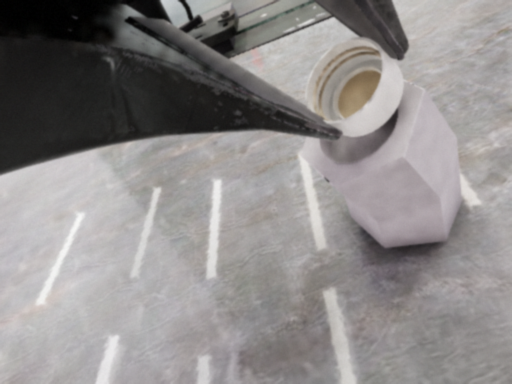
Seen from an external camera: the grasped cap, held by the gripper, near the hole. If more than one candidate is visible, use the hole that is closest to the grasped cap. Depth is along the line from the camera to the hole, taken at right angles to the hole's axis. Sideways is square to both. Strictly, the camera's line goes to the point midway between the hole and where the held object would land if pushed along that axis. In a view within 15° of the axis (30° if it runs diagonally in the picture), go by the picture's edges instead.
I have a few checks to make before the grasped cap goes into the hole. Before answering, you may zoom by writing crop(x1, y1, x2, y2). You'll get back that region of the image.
crop(280, 0, 490, 210)
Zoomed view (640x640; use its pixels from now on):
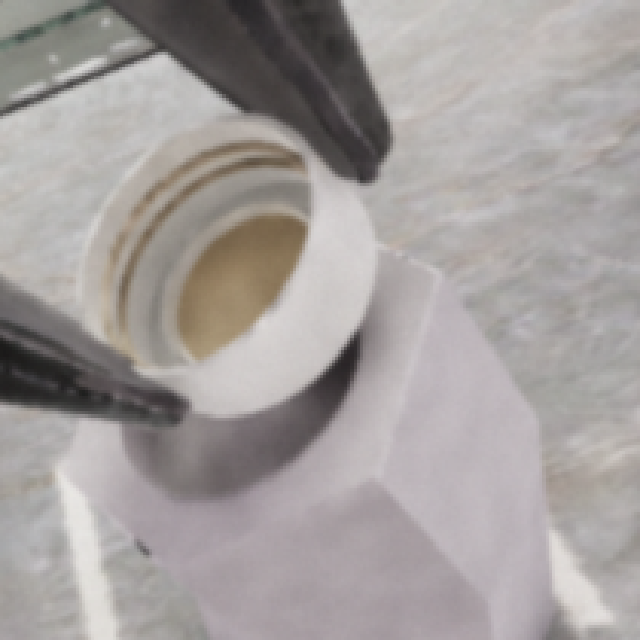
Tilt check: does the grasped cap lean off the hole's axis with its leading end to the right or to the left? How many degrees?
6.9 degrees right
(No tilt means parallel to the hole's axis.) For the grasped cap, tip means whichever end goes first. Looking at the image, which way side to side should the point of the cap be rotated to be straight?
Left
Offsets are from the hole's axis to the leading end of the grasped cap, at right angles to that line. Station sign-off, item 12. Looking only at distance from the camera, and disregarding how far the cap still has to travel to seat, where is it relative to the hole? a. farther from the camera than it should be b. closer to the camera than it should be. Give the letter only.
a
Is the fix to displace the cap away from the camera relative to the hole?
No
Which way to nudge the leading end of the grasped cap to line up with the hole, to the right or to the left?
left
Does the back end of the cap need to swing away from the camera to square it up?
Yes
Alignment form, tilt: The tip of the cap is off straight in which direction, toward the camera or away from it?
The tip is off straight by 7.4° away from the camera.
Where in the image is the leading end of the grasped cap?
(255, 298)
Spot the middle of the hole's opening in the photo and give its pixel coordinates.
(231, 380)
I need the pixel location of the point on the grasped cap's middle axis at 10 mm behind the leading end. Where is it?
(209, 261)
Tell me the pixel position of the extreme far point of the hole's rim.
(176, 314)
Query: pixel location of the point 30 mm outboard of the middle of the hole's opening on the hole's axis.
(86, 227)
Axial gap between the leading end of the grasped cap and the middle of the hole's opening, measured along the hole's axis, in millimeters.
4.4 mm
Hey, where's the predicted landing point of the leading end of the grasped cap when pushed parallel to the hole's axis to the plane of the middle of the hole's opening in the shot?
(273, 319)
